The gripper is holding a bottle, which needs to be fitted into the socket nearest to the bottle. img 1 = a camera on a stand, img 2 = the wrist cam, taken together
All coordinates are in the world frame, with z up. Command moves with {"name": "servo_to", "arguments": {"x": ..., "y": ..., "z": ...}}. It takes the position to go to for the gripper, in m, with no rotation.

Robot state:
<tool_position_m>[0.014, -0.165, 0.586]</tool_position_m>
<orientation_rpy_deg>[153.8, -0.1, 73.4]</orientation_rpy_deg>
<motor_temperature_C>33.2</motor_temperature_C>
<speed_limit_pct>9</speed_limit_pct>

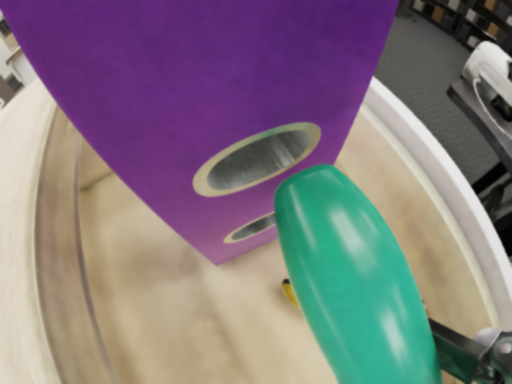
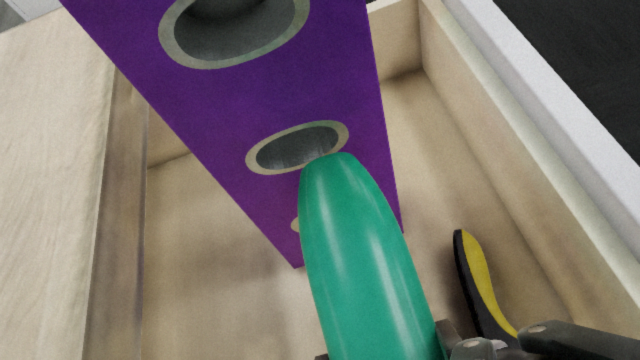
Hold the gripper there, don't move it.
{"name": "servo_to", "arguments": {"x": 0.014, "y": -0.165, "z": 0.586}}
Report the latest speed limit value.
9%
